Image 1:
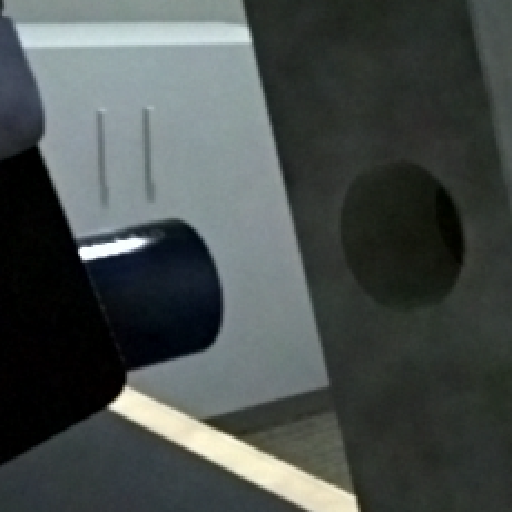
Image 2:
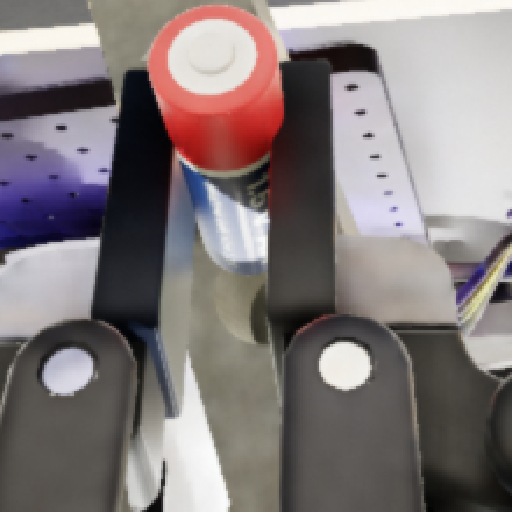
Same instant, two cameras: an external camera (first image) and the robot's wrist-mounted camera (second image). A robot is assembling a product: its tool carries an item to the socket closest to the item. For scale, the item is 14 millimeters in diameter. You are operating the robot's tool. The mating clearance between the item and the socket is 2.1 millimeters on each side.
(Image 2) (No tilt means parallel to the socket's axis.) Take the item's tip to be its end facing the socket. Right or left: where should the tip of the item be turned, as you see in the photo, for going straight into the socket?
right
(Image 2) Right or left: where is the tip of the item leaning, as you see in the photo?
left
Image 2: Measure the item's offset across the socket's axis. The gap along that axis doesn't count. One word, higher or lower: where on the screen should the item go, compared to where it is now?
lower
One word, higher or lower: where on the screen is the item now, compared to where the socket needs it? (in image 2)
higher
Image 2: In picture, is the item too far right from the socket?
Yes
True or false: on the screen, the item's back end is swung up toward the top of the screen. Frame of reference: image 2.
True
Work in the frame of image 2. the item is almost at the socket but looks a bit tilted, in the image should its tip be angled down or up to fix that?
its tip should be angled up.
